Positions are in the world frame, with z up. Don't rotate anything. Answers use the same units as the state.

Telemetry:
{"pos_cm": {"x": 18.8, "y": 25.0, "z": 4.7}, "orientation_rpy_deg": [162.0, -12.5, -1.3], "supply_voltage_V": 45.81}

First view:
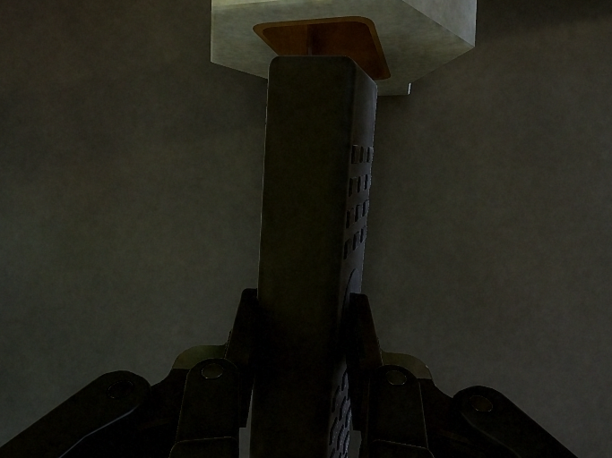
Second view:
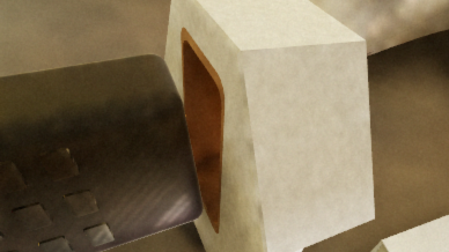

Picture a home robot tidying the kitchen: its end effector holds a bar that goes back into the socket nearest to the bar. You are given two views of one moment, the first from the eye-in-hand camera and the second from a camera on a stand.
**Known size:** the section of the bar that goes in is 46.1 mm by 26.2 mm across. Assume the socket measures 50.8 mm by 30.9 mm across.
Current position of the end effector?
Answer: {"x": 18.8, "y": 25.0, "z": 4.7}
